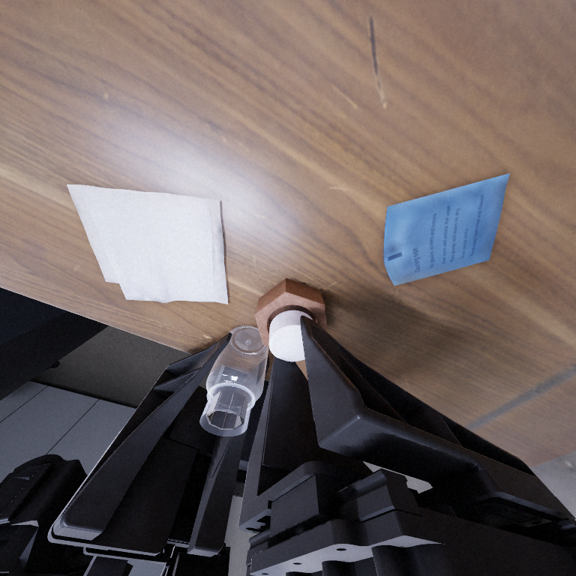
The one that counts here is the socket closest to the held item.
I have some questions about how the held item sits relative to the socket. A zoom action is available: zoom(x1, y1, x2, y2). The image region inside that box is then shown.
zoom(240, 260, 340, 360)
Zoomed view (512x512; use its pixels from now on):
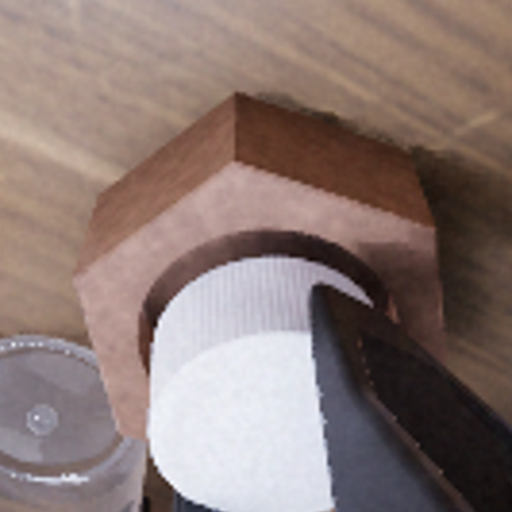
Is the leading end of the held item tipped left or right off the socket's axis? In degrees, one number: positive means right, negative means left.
-3
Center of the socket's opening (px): [267, 340]
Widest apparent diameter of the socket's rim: 261 px
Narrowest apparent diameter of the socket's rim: 207 px
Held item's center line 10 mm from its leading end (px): [273, 395]
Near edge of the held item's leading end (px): [265, 256]
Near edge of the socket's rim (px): [264, 228]
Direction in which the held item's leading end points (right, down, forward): [-0.05, -0.47, 0.88]
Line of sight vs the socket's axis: 39 degrees
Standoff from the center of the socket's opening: 3 mm
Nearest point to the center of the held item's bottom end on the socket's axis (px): [268, 350]
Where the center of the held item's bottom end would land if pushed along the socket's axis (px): [268, 340]
